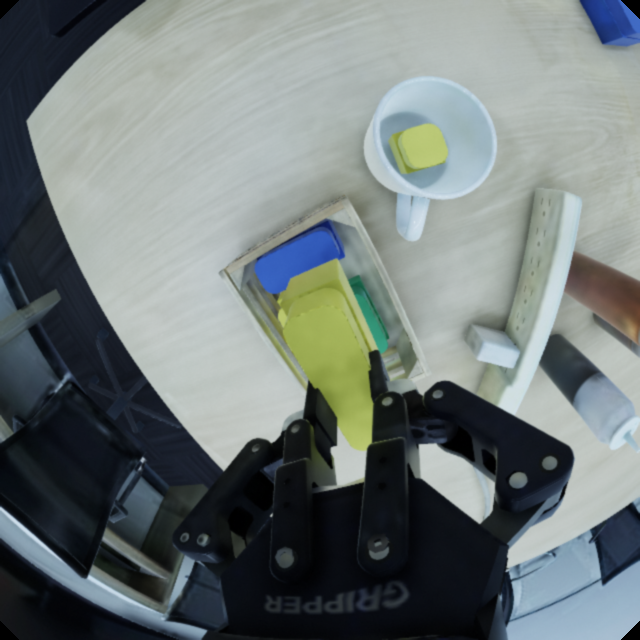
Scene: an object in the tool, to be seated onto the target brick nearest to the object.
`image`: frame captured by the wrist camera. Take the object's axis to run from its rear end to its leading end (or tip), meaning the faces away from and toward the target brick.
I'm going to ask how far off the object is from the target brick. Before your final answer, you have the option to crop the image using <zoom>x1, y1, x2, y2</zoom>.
<zoom>200, 140, 490, 430</zoom>
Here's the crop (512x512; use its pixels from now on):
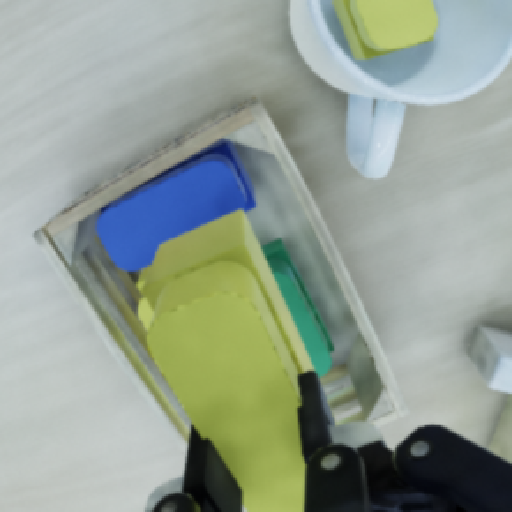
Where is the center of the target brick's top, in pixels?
[285, 333]
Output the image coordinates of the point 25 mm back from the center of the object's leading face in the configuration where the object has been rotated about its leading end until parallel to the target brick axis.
[256, 377]
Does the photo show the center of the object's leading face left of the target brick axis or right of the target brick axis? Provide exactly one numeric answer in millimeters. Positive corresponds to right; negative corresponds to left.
-12.5
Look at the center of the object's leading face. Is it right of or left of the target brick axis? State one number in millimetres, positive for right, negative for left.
-12.5
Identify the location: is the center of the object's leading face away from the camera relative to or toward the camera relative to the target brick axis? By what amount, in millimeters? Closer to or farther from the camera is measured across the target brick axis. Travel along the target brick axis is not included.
toward, 24.2 mm
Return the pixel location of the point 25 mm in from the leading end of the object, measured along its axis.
[258, 378]
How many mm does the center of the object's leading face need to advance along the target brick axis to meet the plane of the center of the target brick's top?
51.6 mm
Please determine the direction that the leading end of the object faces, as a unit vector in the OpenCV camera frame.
[0.04, -0.44, 0.90]
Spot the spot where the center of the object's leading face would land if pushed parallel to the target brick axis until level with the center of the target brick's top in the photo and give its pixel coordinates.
[254, 288]
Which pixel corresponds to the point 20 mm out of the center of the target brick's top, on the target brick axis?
[288, 354]
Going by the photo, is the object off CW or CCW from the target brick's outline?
It's off 4° CW.
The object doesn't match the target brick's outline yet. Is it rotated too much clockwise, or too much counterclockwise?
It's rotated too much clockwise.
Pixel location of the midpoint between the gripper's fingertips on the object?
[264, 414]
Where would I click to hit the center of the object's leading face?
[255, 341]
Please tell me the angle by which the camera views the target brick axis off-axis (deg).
27°
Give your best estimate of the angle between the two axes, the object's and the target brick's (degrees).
2°
